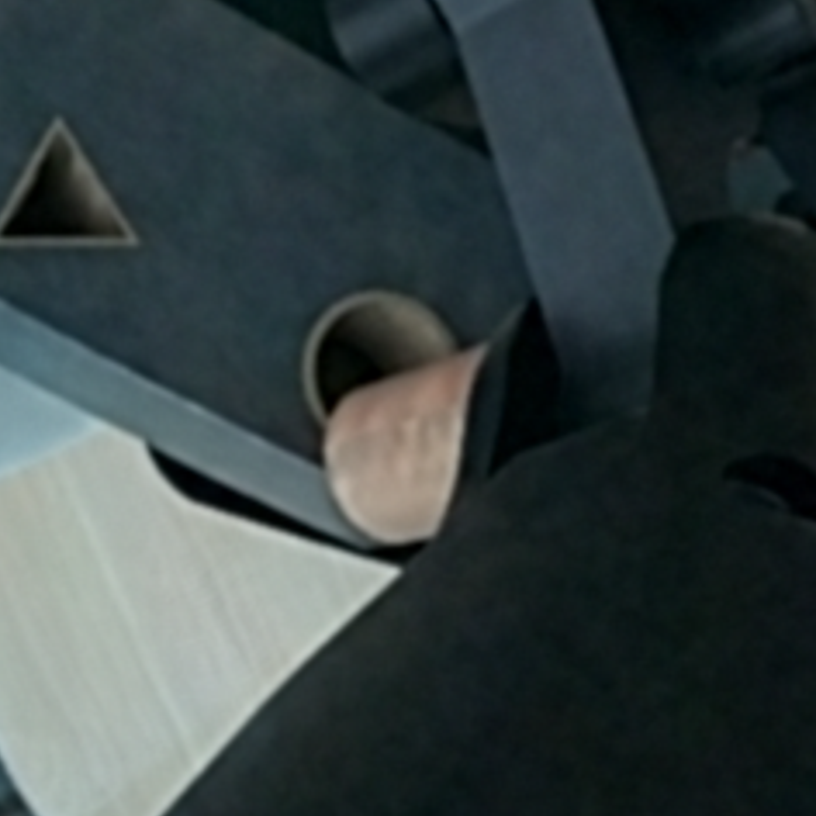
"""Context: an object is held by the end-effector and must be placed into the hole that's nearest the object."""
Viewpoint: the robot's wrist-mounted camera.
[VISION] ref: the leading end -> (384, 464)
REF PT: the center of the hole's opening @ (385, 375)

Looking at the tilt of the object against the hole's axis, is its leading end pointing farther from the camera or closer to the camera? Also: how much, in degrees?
closer, 20°

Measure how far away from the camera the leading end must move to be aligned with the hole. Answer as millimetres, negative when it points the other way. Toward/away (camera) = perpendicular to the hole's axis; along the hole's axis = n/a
13.5

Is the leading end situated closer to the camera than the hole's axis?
yes

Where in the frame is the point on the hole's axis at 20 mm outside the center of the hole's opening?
(426, 355)

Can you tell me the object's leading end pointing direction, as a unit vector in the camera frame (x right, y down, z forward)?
[-0.71, 0.37, 0.59]

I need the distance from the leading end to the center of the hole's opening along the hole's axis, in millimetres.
15.1 mm

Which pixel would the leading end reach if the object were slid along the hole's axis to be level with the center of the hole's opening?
(354, 474)
